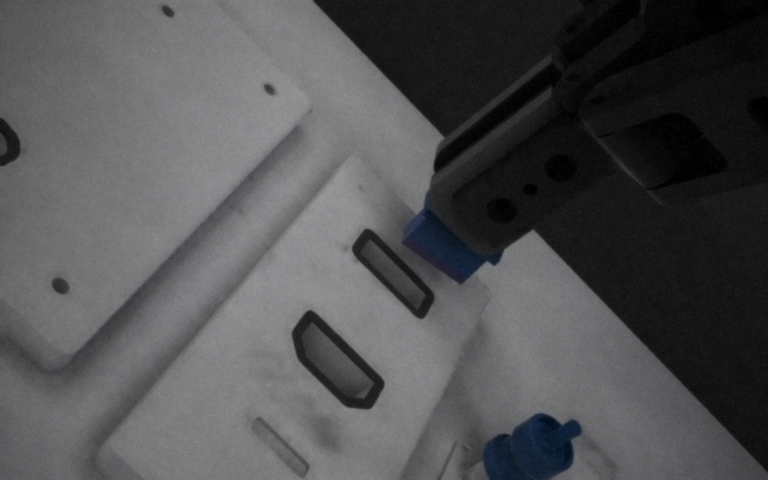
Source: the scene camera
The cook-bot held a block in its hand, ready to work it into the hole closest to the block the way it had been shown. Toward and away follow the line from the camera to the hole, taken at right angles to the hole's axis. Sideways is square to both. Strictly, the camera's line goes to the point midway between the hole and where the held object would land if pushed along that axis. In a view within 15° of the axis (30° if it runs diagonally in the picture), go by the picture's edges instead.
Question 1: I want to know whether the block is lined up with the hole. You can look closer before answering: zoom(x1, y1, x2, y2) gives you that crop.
zoom(320, 200, 500, 380)
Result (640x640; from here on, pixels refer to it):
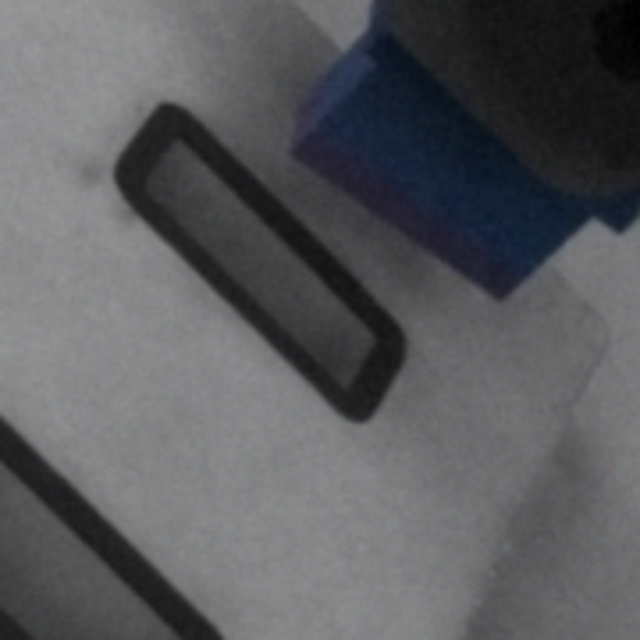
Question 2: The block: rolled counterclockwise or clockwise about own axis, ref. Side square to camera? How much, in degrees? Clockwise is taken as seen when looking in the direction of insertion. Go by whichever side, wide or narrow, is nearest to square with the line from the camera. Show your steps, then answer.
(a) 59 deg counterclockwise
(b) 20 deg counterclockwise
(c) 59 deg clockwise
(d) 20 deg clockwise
Across its leading end, its midline runs from (292, 127) to (503, 275)
Square to the camera, that would run from (304, 106) to (493, 298)
So it's rolled about 20° counterclockwise
Answer: b
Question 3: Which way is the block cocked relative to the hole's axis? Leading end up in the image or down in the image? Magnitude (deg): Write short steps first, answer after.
Leading end at (399, 202)
10 mm back along its center line: (494, 109)
If it were straight, that would be at (499, 125)
The difference has a component of 16.0 px up in the image
At about 15.34 px/mm, that's 16.0 / 15.34 = 1.0 mm
Its rear end leans asin(1.0 / 10) = 6° that way, so its leading end points down in the image
Answer: down, 6 deg
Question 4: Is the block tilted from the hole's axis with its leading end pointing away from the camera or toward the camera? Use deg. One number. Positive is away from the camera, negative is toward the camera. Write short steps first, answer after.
If it were straight, the block would be seen about 56° from end-on
It's seen about 60° from end-on
Its rear end leans 60 - 56 = 4° away from the camera, so its leading end points toward the camera
Answer: -4
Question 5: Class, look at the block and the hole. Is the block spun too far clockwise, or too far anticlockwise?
anticlockwise
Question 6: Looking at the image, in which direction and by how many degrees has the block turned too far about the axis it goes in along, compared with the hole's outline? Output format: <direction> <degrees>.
counterclockwise 12
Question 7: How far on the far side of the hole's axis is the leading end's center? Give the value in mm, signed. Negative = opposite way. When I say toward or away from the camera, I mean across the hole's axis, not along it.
5.5
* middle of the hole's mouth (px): (264, 261)
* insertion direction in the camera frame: [-0.63, 0.51, 0.58]
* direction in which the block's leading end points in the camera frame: [-0.60, 0.62, 0.51]
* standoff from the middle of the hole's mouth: 7.8 mm
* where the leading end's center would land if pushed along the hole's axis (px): (324, 260)
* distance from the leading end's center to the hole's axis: 6.0 mm
